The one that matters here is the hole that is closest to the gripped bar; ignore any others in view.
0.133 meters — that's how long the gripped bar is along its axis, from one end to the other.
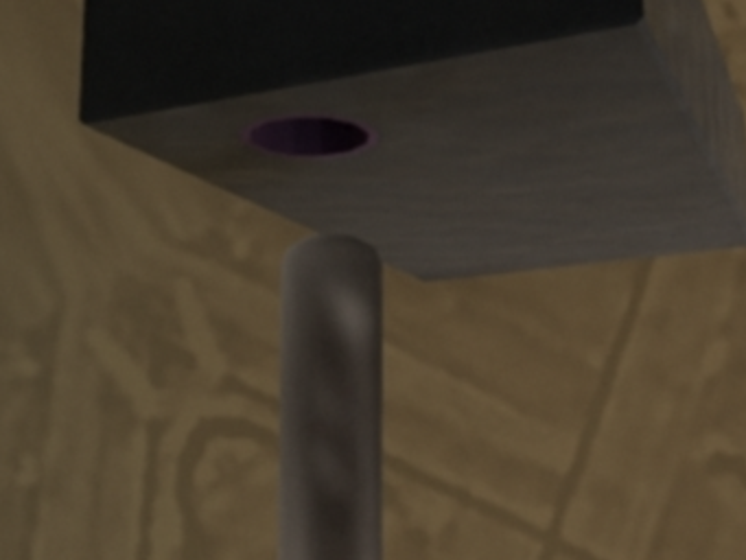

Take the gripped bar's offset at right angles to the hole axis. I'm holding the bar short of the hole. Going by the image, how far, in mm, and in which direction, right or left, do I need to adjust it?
2.4 mm, left
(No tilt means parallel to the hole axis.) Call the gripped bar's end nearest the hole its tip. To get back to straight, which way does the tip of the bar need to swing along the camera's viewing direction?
Away from the camera
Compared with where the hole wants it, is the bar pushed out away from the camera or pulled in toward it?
Pushed out
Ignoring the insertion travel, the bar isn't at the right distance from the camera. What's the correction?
Bring it closer to the camera.
